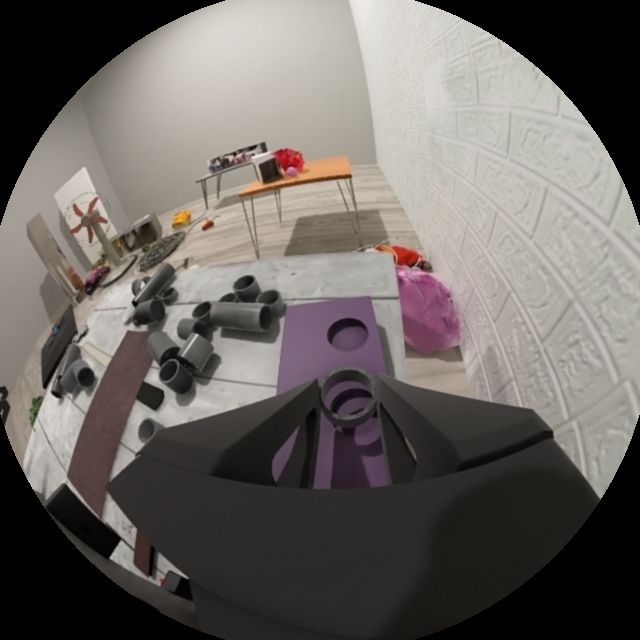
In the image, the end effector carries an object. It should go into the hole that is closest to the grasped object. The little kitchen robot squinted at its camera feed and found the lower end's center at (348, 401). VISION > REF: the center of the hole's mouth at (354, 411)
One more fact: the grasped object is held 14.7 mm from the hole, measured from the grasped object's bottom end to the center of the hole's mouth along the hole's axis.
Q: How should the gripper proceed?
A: Tilt the object's tail end 4° towards the camera, pivoting on its lower end. Shift the object 0.002 m right. Then guide it straight in.
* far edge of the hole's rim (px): (351, 388)
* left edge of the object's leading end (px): (321, 405)
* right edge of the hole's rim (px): (380, 406)
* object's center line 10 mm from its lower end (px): (347, 392)
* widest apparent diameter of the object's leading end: 56 px
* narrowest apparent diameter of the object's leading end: 49 px
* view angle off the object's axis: 25°
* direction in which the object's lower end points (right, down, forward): [0.16, 0.71, 0.68]
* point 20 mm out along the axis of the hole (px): (353, 397)
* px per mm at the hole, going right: 1.8
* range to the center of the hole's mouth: 12.8 cm
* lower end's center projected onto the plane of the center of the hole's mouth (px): (350, 411)
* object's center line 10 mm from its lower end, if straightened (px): (347, 393)
